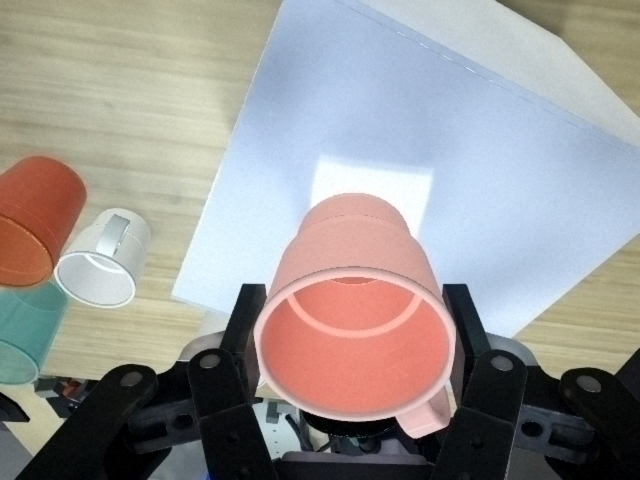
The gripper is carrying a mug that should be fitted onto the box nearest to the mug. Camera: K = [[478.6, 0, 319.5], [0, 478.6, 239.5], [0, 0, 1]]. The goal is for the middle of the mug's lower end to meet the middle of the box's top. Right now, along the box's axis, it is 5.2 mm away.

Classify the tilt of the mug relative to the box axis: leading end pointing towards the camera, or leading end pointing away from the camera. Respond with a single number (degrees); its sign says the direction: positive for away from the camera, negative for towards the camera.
10
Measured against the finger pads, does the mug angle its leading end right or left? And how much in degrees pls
0°
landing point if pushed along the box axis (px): (353, 232)
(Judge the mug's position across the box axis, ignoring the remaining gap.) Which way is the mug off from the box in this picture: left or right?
left
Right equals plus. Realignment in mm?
19.1 mm
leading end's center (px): (353, 240)
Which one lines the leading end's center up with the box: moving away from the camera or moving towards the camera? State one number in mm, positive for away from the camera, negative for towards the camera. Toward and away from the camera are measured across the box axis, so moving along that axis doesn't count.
10.3
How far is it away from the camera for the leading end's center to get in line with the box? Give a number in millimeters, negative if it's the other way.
10.3
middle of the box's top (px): (398, 248)
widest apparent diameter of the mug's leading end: 111 px
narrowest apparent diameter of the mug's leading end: 94 px
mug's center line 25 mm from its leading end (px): (353, 275)
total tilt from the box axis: 10°
